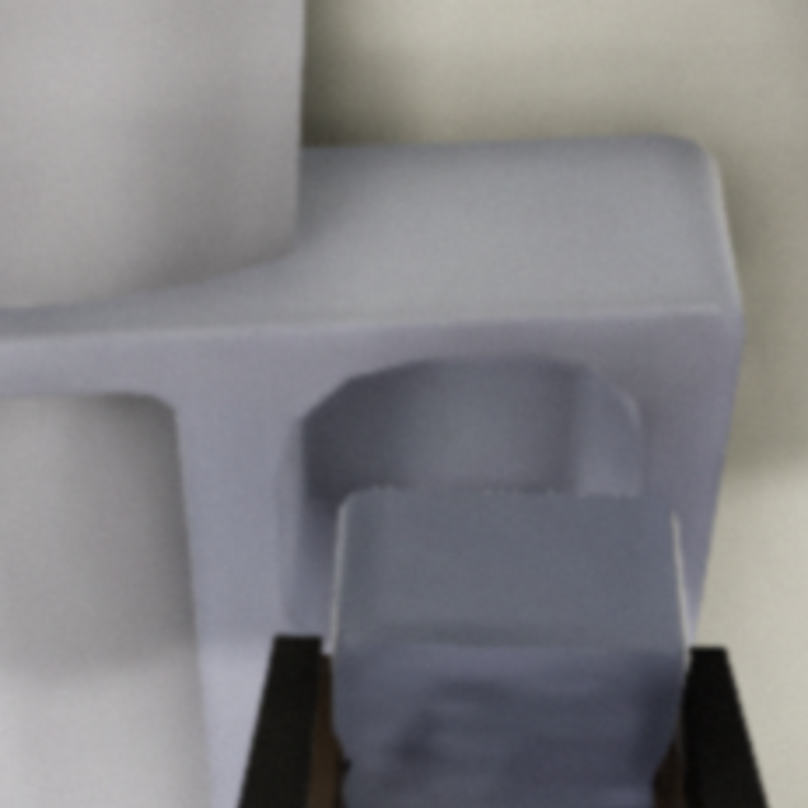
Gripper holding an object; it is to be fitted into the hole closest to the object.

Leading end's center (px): (499, 600)
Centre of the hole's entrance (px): (464, 525)
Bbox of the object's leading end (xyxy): [341, 473, 677, 711]
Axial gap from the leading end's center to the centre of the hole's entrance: 27.6 mm
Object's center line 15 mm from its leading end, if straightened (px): (524, 730)

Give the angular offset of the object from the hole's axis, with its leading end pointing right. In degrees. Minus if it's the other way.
8

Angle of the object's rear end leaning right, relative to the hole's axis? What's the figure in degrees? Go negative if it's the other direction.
-8

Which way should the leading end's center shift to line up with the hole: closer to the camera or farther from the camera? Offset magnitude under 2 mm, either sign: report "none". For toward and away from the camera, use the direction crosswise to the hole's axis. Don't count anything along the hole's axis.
Farther

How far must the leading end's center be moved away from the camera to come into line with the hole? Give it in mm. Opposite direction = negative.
16.7

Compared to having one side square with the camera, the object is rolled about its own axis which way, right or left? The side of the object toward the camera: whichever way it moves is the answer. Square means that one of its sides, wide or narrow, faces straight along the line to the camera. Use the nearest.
Right

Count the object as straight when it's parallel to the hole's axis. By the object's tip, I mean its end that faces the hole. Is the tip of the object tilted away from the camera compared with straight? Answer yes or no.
no

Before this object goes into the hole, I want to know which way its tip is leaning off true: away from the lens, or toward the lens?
Toward the lens
